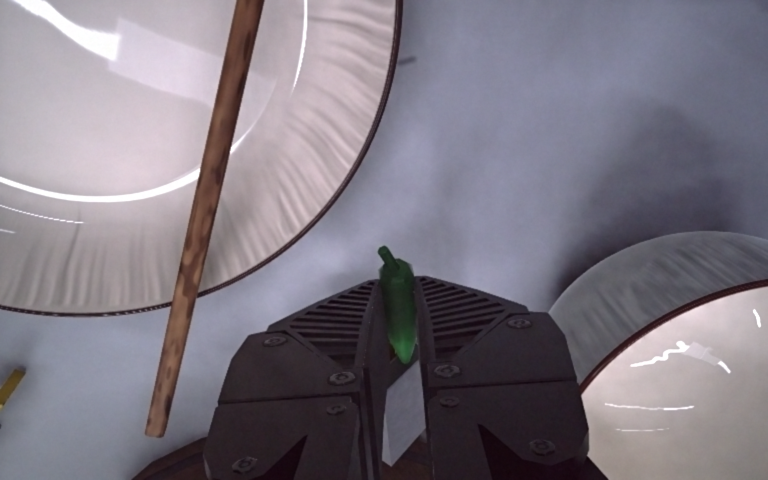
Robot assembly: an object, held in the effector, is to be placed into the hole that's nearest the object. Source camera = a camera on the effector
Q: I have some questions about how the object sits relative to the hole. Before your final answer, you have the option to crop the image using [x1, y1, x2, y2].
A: [330, 280, 470, 420]
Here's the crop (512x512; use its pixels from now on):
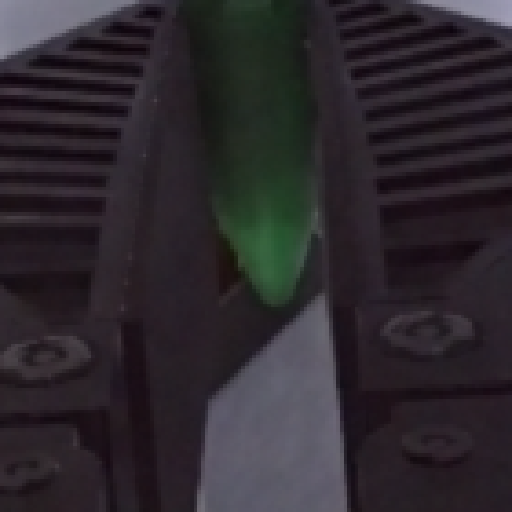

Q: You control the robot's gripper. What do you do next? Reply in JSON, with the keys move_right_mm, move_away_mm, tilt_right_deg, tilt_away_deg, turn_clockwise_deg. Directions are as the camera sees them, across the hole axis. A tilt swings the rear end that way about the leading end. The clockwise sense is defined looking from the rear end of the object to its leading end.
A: {"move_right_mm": -9.4, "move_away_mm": 5.9, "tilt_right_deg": 2, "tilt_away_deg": 14, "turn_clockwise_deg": 0}
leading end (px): (276, 294)
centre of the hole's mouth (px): (177, 267)
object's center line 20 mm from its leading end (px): (262, 169)
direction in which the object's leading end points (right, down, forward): [0.09, 0.71, 0.70]
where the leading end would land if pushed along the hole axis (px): (277, 300)
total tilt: 14.0°
